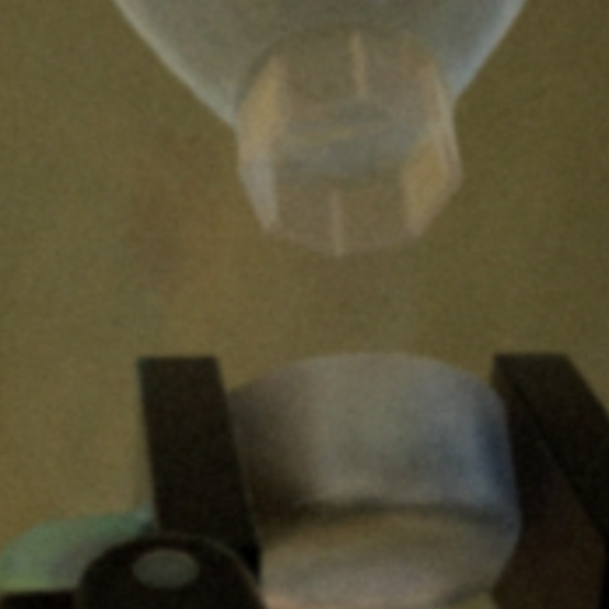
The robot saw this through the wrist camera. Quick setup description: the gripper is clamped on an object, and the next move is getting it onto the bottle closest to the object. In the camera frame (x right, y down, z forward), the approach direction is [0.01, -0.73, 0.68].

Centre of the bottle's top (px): [350, 179]
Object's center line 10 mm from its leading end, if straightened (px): [359, 512]

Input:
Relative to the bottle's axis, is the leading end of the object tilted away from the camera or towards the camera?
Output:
Towards
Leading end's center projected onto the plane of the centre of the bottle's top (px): [327, 165]
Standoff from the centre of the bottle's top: 35 mm
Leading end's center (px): [351, 425]
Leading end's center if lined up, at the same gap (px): [377, 438]
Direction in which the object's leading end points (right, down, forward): [-0.02, -0.86, 0.51]

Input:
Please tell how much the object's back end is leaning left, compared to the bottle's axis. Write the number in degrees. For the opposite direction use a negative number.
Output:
0

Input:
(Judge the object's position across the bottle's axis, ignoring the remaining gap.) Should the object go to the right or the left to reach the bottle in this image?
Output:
The right

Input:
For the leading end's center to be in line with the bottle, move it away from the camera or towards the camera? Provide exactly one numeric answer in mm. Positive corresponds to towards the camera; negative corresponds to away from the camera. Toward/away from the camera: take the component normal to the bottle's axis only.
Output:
-2
